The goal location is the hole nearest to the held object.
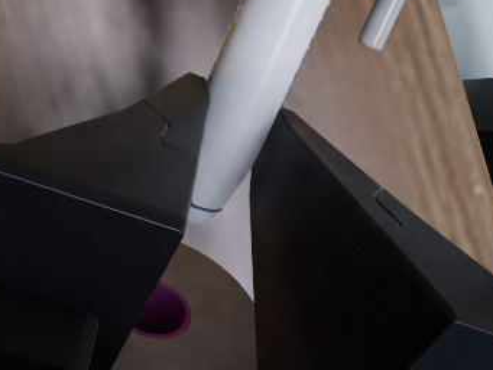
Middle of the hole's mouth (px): [150, 306]
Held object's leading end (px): [187, 221]
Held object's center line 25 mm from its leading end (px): [231, 116]
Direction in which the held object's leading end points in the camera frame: [-0.38, 0.89, 0.24]
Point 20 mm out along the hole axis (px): [178, 237]
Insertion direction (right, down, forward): [-0.36, 0.87, 0.34]

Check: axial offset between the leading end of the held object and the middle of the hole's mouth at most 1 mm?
No
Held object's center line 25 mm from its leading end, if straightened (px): [229, 120]
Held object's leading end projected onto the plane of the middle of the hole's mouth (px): [145, 323]

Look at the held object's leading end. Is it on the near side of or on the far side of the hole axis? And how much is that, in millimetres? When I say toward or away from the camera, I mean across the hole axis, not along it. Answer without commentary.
6.1 mm to the near side

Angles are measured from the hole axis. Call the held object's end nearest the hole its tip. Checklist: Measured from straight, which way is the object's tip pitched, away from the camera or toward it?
The tip is pitched 6° toward the camera.

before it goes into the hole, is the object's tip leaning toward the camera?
yes
